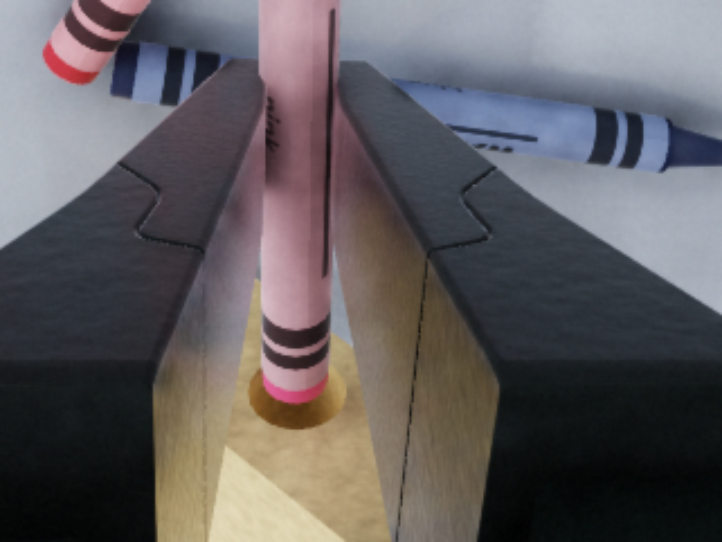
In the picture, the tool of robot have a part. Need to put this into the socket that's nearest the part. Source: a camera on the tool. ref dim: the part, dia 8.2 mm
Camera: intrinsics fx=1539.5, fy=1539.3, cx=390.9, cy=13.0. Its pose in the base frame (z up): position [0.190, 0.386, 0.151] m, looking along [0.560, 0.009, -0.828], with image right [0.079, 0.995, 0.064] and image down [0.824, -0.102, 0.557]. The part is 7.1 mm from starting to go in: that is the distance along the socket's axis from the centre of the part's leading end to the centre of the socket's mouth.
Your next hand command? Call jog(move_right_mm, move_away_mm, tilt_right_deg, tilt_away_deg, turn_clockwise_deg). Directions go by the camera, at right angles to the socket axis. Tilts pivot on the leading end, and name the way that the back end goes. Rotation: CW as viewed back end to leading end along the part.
jog(0.2, 4.6, 0, 3, 0)
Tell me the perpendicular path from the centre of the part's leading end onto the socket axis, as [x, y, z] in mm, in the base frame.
[0.0, 0.4, -4.6]
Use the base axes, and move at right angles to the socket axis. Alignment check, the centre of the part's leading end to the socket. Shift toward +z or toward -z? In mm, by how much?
-z, 4.6 mm
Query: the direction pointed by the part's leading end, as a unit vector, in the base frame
[0.99, -0.12, -0.06]
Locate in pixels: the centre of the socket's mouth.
(297, 391)
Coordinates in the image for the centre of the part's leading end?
(295, 380)
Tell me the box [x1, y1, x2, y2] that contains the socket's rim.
[248, 355, 345, 429]
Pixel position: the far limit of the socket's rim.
(297, 355)
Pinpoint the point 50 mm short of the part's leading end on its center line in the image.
(299, 65)
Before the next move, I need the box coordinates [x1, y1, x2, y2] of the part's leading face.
[262, 354, 328, 406]
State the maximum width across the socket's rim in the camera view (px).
97 px
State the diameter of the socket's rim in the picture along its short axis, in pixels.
74 px
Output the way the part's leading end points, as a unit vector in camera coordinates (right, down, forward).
[-0.05, 0.80, 0.60]
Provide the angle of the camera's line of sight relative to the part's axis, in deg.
40°
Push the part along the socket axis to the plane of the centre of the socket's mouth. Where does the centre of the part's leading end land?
(294, 419)
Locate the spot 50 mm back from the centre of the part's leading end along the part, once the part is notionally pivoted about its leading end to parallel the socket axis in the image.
(302, 49)
